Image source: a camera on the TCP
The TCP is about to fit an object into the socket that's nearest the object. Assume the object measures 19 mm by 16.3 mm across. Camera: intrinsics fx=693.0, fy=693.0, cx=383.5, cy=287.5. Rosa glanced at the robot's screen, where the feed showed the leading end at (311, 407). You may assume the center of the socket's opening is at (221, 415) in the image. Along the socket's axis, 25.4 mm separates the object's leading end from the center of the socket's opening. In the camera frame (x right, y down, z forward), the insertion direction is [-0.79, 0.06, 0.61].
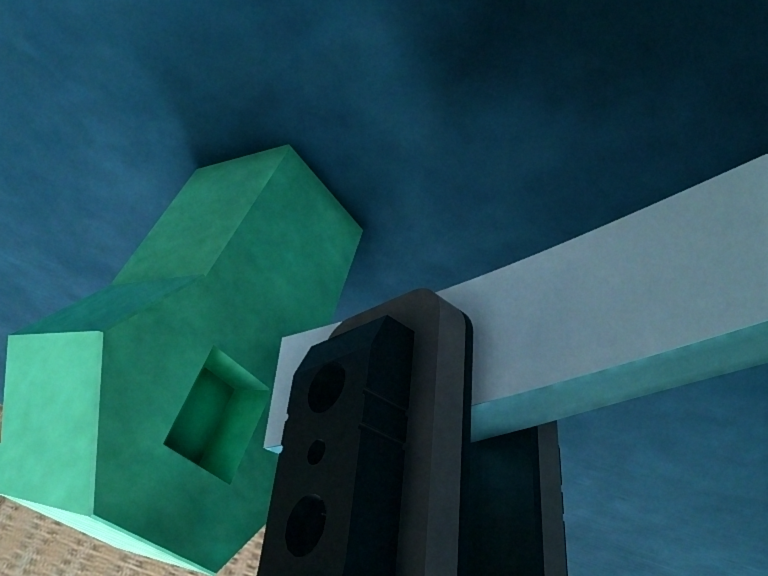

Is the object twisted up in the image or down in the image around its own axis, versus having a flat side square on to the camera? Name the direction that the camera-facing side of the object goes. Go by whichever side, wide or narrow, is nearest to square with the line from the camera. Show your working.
Across its leading end, its midline runs from (304, 463) to (318, 356)
Square to the camera, that would run from (330, 463) to (293, 353)
So it's rolled about 34° up in the image
Answer: Up

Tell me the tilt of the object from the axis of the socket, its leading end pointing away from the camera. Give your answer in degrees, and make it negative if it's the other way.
5

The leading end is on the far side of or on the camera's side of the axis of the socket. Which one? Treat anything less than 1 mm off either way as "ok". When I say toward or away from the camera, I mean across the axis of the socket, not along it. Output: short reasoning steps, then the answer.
Leading end at (311, 407), socket at (221, 415)
Gap along the axis ≈ 25.4 mm
Pushed straight in, it lands at (213, 402)
Its miss has a component of 9.8 px towards the camera
Scale that way ≈ 4.24 px/mm
Offset = 9.8 / 4.24 = 2.3 mm
Answer: Camera's side

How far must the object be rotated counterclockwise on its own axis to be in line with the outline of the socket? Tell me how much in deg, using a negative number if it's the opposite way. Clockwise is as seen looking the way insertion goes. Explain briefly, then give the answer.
Across its leading end, its midline runs from (304, 463) to (318, 356)
Matched to the socket, that would run from (298, 461) to (323, 359)
So it's rolled about 7° counterclockwise
Answer: -7

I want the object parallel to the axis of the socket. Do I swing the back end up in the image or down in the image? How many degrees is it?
Down, 15 deg

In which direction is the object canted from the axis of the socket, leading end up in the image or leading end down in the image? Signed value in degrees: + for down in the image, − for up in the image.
15
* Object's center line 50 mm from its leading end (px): (584, 311)
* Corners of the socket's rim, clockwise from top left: (213, 344), (272, 390), (230, 485), (162, 444)
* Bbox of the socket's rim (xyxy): [162, 344, 272, 485]
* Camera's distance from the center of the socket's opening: 13.7 cm
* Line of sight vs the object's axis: 44 deg
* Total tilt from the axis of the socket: 16 deg
